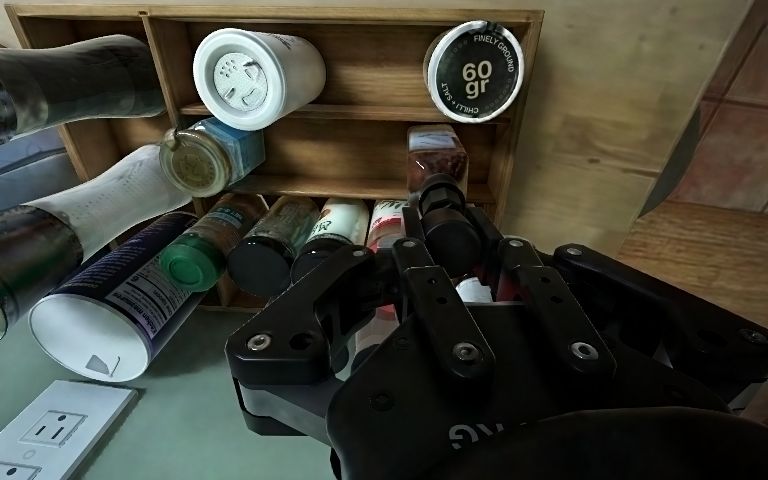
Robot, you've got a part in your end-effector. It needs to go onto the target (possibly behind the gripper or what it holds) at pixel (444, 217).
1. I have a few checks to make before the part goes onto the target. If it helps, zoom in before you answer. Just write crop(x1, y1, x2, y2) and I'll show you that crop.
crop(390, 170, 510, 290)
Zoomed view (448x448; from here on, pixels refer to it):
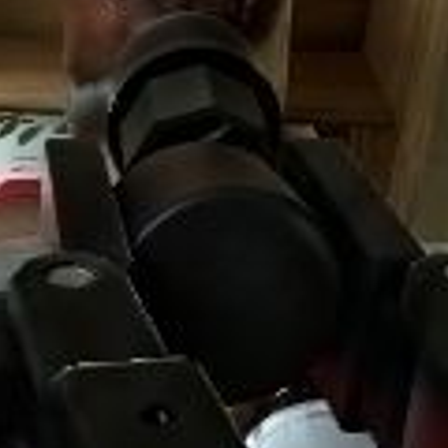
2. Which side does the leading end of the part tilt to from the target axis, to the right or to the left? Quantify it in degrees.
left, 7°
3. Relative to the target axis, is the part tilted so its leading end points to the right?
no
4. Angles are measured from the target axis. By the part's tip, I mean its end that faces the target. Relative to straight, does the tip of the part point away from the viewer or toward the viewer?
away
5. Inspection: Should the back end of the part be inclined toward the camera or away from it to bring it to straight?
The back end should be inclined 6° away from the camera.
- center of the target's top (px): [201, 178]
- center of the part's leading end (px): [195, 240]
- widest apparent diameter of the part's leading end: 208 px
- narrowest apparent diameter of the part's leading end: 189 px
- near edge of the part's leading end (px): [174, 144]
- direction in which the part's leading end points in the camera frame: [-0.03, -0.36, 0.93]
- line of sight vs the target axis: 26°
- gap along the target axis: 17 mm
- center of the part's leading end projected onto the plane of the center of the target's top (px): [184, 181]
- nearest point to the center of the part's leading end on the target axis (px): [214, 237]
